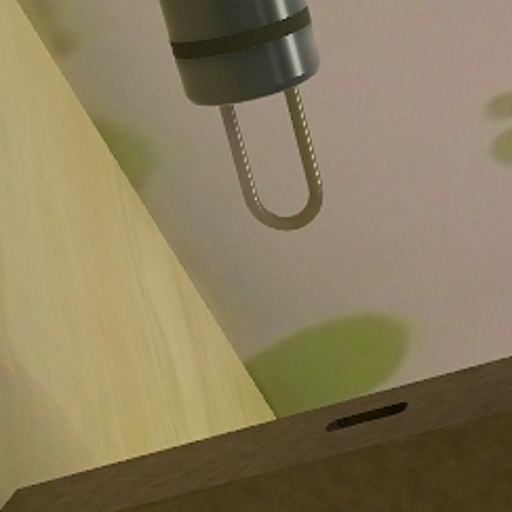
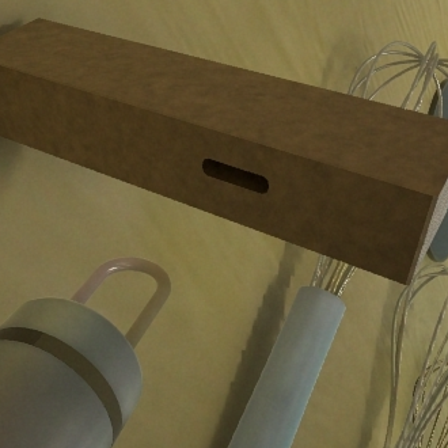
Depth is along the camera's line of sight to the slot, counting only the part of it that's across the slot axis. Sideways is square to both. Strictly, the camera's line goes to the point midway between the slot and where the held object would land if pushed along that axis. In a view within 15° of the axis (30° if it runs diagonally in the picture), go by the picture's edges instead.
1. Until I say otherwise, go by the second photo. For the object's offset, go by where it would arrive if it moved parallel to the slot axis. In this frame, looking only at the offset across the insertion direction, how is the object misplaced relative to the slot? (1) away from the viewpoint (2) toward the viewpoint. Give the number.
2
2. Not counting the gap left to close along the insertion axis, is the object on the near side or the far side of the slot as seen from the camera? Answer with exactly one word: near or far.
near
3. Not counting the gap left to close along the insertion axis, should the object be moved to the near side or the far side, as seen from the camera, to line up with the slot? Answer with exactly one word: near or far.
far
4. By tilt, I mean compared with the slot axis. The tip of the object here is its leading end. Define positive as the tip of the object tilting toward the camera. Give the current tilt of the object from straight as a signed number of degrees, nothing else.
-7
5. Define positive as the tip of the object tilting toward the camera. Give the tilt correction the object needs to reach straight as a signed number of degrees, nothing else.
7
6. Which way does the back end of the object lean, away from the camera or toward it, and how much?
Toward the camera, 7 degrees.
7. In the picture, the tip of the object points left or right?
left
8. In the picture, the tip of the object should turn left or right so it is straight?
right
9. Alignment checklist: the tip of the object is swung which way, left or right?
left
